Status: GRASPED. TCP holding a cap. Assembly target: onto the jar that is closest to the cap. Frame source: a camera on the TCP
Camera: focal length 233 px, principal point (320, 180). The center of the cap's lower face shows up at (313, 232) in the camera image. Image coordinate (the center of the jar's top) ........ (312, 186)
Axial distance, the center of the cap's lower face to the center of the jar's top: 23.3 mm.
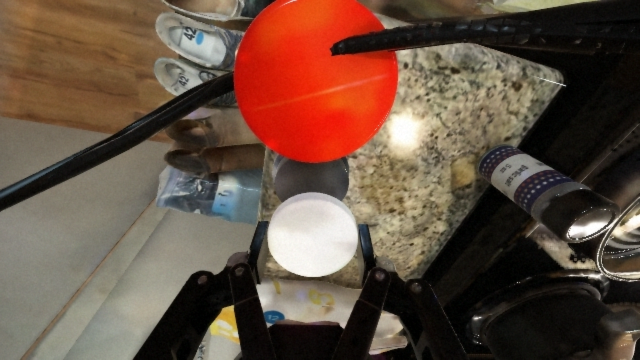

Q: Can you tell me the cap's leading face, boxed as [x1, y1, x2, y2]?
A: [269, 192, 356, 267]
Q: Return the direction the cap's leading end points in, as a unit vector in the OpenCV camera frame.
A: [0.01, -0.37, 0.93]
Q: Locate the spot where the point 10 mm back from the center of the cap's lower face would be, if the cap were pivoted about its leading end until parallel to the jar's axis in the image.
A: (313, 242)
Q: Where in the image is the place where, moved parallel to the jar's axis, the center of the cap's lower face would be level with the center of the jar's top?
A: (311, 211)
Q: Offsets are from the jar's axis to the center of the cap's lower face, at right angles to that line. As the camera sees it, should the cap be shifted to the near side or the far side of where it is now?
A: the near side
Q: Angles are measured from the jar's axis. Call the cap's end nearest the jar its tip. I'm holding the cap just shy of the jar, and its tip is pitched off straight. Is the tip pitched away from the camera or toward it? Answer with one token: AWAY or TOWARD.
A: AWAY
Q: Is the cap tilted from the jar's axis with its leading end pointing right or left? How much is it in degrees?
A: 5° right
